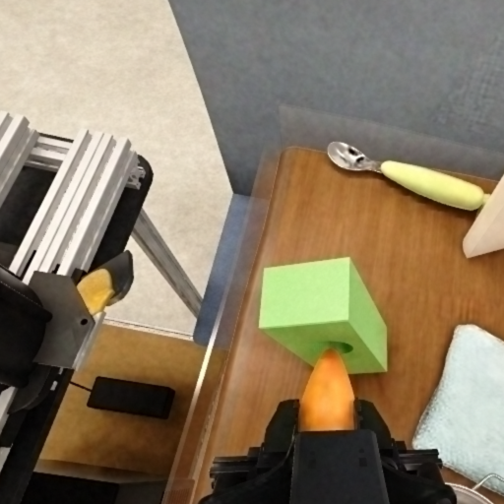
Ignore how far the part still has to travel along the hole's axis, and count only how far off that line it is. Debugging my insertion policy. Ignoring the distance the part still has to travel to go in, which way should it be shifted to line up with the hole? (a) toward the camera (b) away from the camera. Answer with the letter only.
b
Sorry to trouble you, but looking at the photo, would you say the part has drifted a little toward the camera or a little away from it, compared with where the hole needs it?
toward
